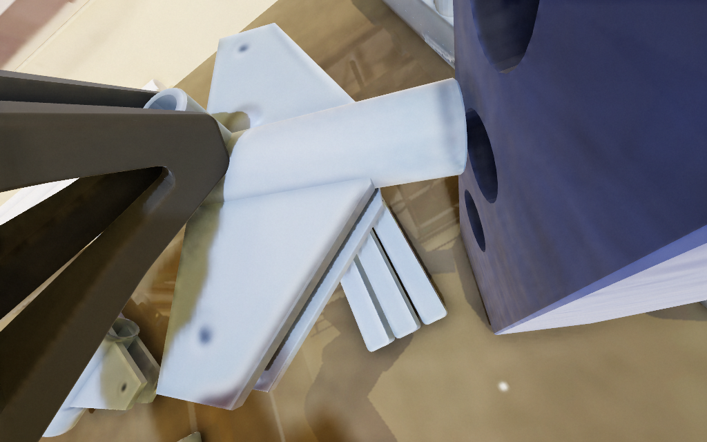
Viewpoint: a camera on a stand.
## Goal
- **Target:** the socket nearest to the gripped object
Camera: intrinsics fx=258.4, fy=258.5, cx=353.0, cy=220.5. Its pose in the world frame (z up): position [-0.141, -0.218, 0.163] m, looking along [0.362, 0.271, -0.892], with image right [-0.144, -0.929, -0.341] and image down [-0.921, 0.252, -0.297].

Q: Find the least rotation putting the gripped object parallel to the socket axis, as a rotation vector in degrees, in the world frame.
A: [-4, 0, 6]

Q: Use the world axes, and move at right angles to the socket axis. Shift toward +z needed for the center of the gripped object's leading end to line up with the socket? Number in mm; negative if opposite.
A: -4.3

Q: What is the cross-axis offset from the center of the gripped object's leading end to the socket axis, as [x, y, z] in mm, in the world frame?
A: [-7.3, 0.0, -4.3]

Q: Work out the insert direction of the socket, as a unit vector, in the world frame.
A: [0.00, -1.00, 0.00]

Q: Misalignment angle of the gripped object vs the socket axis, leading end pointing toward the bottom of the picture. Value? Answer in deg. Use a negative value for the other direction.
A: 7

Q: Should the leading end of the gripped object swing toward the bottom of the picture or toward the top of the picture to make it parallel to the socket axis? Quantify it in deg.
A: 7° up

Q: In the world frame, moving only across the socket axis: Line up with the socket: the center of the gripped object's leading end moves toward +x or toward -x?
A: -x

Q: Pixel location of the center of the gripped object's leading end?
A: [457, 128]

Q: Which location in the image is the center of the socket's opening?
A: [479, 157]

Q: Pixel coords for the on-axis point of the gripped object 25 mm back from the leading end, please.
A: [361, 148]

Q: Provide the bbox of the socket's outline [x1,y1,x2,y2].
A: [464, 107, 497, 203]

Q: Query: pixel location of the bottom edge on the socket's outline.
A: [490, 203]

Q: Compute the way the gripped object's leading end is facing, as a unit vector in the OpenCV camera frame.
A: [0.96, -0.13, -0.25]

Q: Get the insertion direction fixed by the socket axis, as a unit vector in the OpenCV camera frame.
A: [0.93, -0.25, -0.27]

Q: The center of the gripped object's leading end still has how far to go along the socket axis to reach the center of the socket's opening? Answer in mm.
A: 3.3 mm

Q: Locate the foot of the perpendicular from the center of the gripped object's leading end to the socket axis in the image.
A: [465, 161]

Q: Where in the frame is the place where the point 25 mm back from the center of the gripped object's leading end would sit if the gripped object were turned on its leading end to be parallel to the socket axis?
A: [363, 159]

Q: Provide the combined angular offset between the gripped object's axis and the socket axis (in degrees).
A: 7

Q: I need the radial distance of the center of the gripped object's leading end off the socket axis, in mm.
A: 8.5
